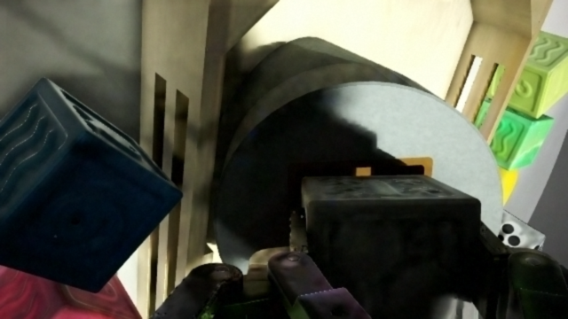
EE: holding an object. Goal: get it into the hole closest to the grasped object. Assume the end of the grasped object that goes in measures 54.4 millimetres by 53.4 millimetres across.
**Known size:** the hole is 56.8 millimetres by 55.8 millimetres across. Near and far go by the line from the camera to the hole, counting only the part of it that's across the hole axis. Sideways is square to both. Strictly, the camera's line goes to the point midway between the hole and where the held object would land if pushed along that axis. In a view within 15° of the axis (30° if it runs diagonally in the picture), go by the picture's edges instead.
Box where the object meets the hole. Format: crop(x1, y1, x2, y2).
crop(250, 49, 520, 319)
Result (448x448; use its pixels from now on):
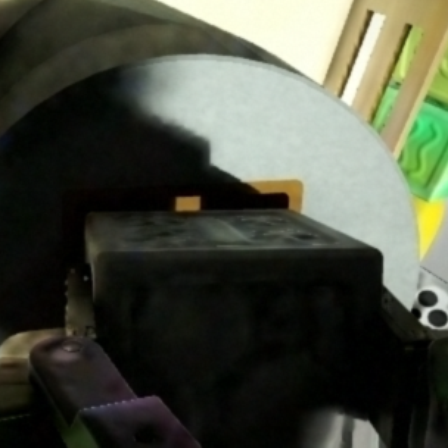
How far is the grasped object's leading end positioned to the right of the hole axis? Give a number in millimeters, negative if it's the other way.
0.4
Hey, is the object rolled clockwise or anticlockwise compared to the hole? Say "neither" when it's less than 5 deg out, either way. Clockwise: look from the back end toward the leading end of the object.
neither
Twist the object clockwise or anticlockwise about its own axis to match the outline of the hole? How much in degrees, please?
anticlockwise, 1.5 deg
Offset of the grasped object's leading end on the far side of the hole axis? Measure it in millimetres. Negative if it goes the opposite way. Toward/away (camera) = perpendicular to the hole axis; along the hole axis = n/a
-0.5
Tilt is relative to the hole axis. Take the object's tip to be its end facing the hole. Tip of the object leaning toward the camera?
No
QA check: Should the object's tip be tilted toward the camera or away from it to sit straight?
The tip should be tilted 14.5° toward the camera.
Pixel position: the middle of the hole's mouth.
x=180, y=293
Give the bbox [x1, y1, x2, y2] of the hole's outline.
[74, 192, 289, 384]
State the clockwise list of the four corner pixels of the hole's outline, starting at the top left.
x=74, y=202, x=289, y=192, x=275, y=375, x=80, y=384
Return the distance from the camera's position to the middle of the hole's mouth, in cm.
20.8 cm
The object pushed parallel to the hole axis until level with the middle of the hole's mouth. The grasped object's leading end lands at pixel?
x=181, y=291
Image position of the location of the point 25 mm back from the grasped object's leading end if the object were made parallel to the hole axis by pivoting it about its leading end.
x=210, y=371
